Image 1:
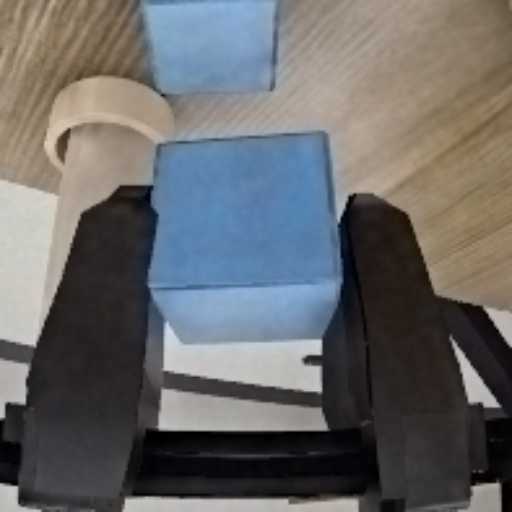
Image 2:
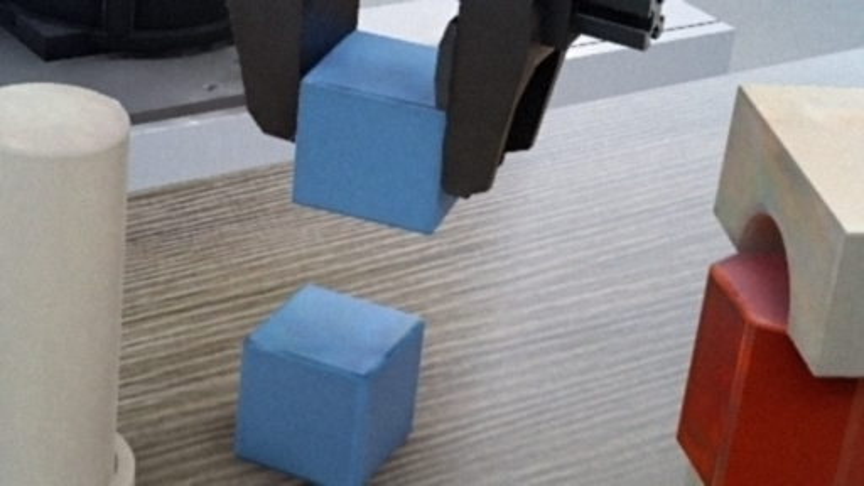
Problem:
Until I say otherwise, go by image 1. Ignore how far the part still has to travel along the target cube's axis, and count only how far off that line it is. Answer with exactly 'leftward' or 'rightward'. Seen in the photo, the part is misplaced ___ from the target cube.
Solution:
rightward

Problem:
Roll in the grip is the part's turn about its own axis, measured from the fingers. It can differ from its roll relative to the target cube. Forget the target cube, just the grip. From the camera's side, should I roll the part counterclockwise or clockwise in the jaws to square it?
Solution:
clockwise

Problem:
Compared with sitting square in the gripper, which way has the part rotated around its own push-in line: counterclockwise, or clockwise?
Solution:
It has rotated counterclockwise, by 7 degrees.

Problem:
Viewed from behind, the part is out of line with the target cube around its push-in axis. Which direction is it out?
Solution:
Counterclockwise

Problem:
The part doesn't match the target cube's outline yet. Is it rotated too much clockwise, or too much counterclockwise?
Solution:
It's rotated too much counterclockwise.

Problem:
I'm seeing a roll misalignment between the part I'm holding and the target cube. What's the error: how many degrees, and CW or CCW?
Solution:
5° CCW
